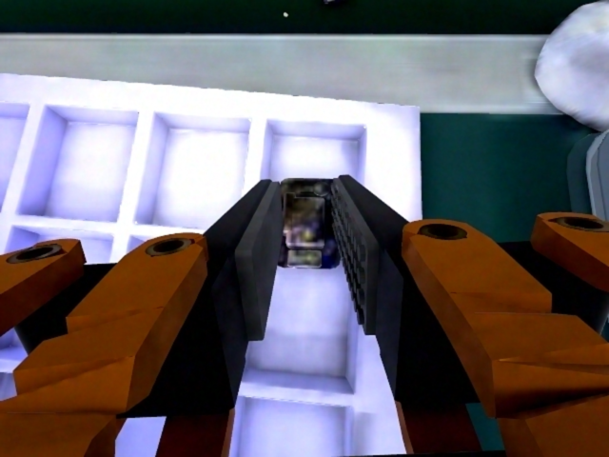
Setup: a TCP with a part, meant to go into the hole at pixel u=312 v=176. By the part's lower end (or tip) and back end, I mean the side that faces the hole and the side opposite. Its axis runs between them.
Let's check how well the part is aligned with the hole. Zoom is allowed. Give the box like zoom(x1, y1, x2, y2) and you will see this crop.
zoom(110, 0, 490, 380)
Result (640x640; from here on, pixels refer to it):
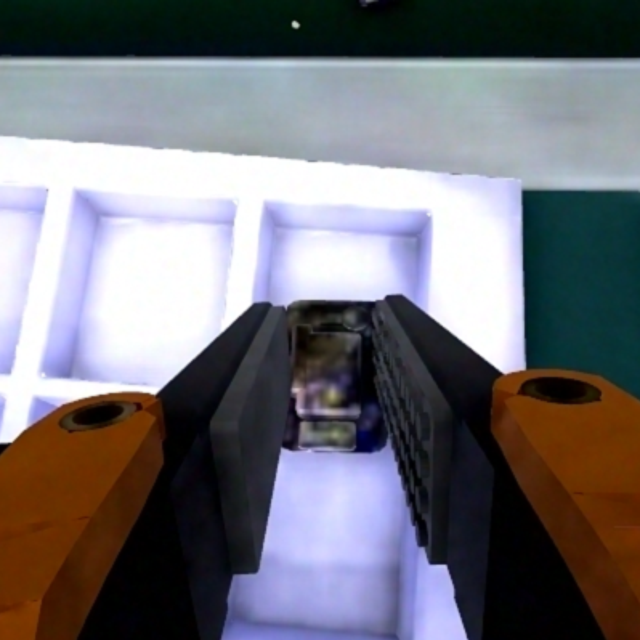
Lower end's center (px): [334, 373]
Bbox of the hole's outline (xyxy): [240, 197, 433, 407]
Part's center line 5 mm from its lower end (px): [333, 366]
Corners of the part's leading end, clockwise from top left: [286, 301], [386, 303], [387, 454], [275, 451]
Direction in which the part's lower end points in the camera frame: [0.03, 0.33, 0.94]
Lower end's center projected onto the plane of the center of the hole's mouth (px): [334, 378]
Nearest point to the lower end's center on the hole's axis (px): [340, 290]
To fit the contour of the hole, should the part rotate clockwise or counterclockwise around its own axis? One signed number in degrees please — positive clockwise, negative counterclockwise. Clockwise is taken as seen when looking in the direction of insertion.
3
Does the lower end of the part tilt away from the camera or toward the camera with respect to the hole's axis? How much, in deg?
Toward, 9°
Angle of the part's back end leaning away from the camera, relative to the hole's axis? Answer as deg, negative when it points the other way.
9
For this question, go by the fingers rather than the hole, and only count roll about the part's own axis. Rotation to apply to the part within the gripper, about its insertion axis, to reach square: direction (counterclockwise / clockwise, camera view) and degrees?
counterclockwise, 5°
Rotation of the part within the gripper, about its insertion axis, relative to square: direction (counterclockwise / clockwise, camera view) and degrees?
clockwise, 5°
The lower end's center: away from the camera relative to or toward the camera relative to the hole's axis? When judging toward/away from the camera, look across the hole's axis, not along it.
Toward
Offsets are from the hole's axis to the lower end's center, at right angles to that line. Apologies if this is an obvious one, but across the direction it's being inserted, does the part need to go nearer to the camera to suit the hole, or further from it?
further
